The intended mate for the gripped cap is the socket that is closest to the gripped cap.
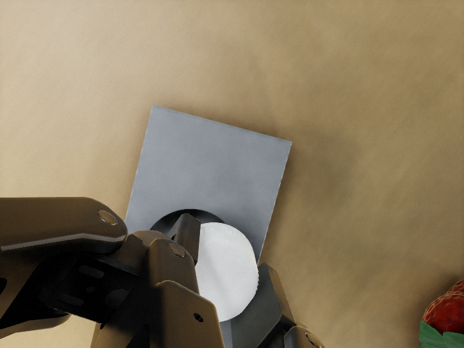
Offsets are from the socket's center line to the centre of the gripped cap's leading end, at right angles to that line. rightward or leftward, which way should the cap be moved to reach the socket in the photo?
leftward
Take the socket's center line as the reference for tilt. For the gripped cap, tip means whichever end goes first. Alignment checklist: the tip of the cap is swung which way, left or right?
right
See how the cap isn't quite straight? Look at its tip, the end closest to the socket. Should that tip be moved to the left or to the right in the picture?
Left
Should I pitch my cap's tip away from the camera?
Yes.
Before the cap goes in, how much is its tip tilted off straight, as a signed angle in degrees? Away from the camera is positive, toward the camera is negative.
-2°
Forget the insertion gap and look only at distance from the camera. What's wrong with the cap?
Too far from the camera.
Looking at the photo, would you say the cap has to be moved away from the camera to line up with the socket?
No
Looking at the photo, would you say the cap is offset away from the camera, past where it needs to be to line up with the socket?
Yes
